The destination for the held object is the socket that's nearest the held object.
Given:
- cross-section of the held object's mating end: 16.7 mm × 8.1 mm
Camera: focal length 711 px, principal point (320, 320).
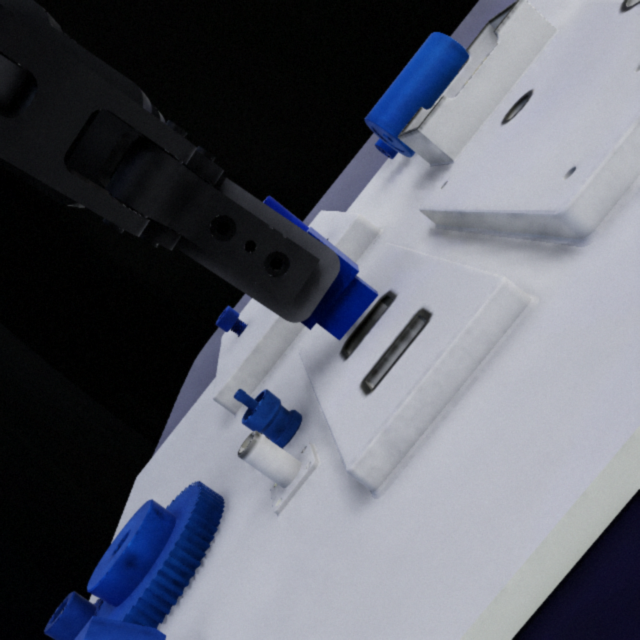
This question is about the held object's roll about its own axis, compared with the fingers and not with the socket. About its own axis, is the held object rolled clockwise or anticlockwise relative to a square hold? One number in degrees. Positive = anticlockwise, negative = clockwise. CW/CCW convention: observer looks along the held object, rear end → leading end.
-9
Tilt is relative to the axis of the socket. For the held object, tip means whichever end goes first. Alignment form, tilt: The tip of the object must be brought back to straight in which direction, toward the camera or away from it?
The tip must be brought back 4° away from the camera.
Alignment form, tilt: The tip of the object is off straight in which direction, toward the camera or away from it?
The tip is off straight by 4° toward the camera.
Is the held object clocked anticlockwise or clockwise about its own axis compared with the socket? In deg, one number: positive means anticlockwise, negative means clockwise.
-8
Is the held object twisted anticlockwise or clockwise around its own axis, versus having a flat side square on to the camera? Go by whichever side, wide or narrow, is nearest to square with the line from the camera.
Clockwise
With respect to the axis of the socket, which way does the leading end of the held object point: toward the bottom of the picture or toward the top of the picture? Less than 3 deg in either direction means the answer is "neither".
neither
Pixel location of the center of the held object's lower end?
(358, 315)
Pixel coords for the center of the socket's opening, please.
(367, 324)
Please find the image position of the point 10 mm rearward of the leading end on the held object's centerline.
(330, 293)
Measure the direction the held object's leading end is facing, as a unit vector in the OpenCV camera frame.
[0.78, 0.62, 0.11]
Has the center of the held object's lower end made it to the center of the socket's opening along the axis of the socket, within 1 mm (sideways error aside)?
No
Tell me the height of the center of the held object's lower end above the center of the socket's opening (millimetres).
3.7 mm
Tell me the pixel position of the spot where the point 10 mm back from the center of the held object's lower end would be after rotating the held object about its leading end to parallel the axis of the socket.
(331, 293)
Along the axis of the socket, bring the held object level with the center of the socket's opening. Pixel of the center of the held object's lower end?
(368, 323)
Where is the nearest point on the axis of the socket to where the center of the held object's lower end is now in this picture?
(357, 316)
